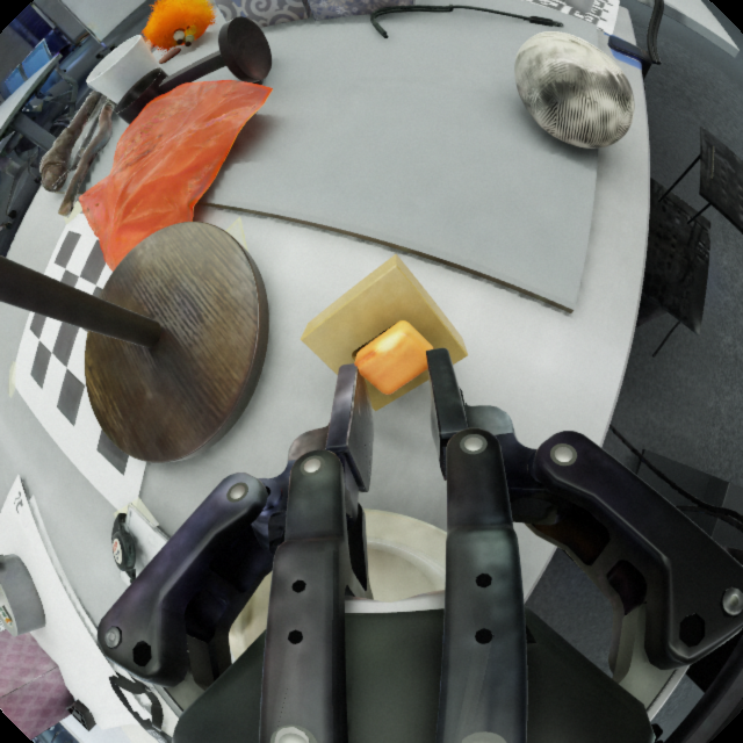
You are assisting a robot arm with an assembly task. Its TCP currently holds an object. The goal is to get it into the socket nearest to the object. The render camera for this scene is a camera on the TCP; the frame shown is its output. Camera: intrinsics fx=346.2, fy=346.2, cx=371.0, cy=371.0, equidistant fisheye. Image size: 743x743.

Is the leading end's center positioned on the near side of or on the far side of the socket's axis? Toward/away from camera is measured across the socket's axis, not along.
Near side
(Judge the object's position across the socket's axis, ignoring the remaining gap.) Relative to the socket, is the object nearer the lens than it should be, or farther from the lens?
Nearer
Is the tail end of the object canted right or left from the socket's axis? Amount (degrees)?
Right, 3°
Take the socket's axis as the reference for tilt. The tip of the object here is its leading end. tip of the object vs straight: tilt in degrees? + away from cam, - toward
+9°
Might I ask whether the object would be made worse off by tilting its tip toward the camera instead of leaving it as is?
No
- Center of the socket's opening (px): (393, 354)
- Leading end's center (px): (394, 349)
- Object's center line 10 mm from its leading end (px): (395, 361)
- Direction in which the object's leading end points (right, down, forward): [0.01, -0.43, 0.90]
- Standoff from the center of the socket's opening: 5 mm
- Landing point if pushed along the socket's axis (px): (394, 342)
